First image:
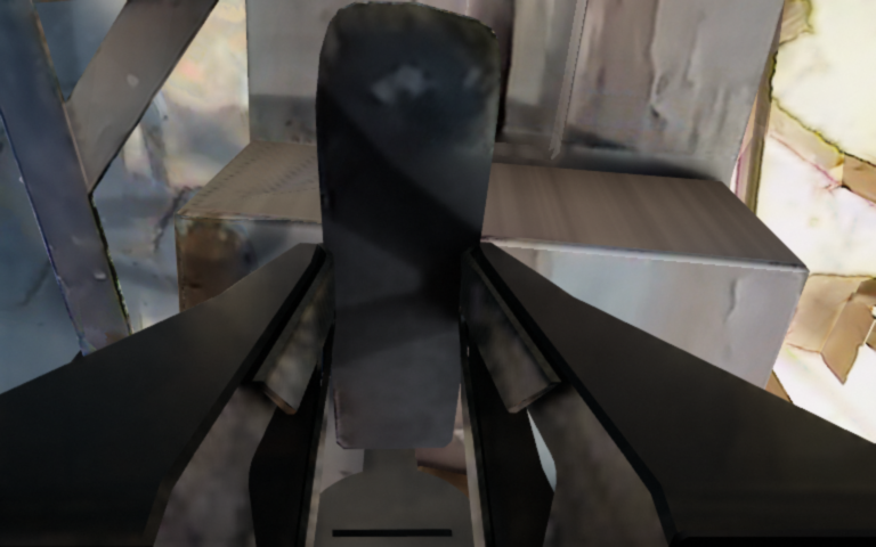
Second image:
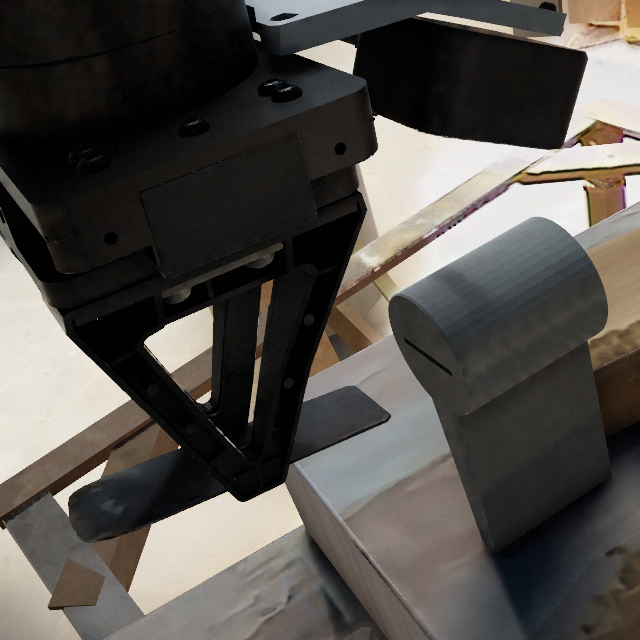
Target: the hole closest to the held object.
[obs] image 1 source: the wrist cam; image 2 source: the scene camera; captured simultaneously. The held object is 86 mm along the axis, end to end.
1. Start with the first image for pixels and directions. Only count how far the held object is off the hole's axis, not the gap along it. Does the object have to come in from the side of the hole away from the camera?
Yes
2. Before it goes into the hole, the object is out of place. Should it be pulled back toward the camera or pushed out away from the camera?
Pulled back
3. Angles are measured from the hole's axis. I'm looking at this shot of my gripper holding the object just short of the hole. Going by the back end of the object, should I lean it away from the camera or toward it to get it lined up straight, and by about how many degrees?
Away from the camera, 10°
